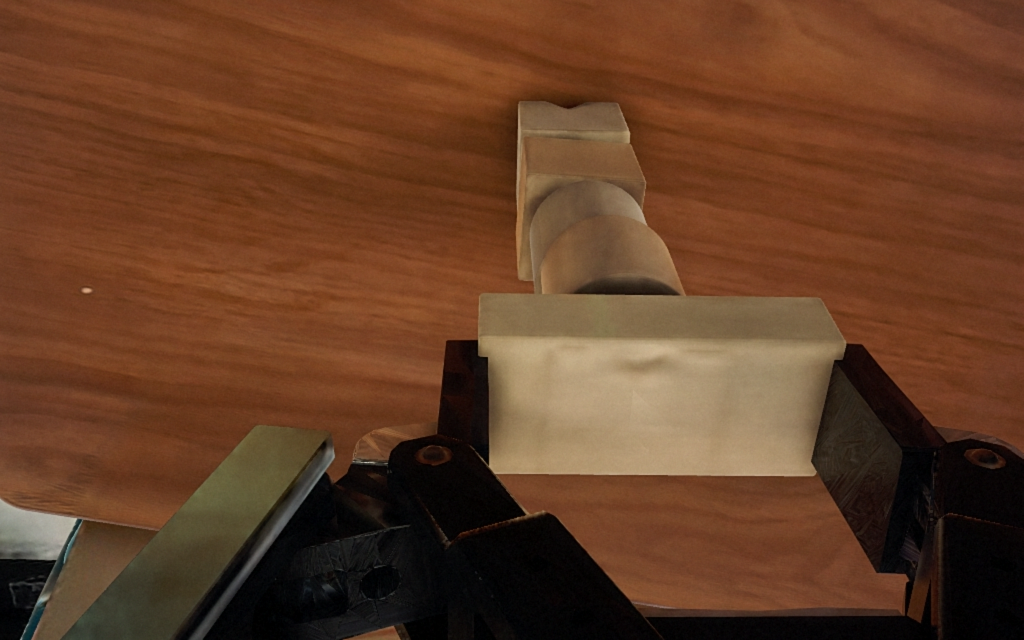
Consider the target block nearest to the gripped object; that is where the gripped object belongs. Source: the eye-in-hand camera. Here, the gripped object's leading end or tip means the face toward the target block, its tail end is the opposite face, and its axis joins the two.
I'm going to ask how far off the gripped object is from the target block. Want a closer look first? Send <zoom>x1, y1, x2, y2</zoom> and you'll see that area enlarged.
<zoom>450, 110, 970, 630</zoom>
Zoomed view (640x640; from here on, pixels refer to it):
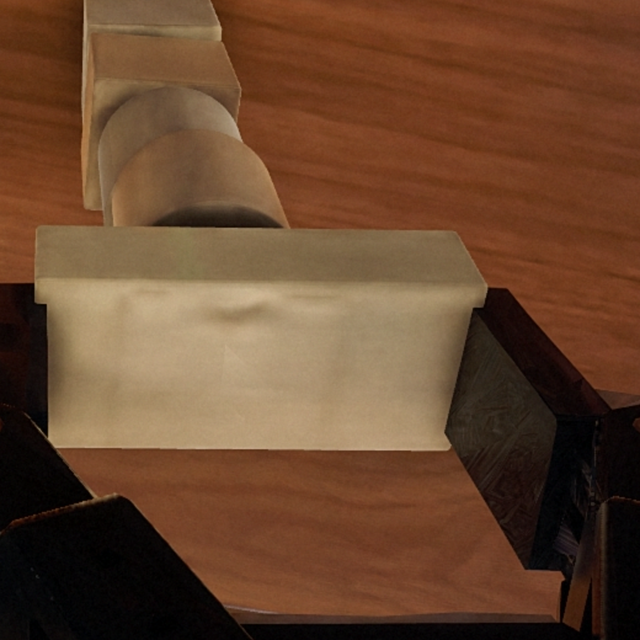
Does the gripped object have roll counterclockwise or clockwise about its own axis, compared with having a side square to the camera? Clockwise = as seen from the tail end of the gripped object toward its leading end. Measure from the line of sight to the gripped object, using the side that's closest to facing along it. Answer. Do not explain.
Clockwise
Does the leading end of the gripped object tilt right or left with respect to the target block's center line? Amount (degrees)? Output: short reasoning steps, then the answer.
Leading end at [238, 309]
10 mm back along its center line: [247, 348]
If it were straight, that would be at [248, 345]
The difference has a component of 1.2 px left
At about 7.15 px/mm, that's 1.2 / 7.15 = 0.2 mm
Its tail end leans asin(0.2 / 10) = 1° that way, so its leading end points right
=> Right, 1 degree
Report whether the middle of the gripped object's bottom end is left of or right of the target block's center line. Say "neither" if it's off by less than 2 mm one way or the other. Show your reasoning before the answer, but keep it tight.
Leading end at [238, 309], target block at [211, 286]
Gap along the axis ≈ 8.3 mm
Pushed straight on, it lands at [231, 282]
Its miss has a component of 19.7 px right
Scale that way ≈ 6.51 px/mm
Offset = 19.7 / 6.51 = 3.0 mm
=> Right
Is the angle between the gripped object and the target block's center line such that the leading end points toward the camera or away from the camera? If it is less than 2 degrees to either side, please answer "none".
Toward
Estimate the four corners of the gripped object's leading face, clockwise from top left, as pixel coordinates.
[35, 223], [457, 228], [423, 389], [35, 385]
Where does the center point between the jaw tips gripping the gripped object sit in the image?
[240, 334]
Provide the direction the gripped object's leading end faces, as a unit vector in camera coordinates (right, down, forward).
[-0.01, -0.51, 0.86]
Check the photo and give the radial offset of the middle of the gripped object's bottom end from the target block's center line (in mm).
3.0 mm
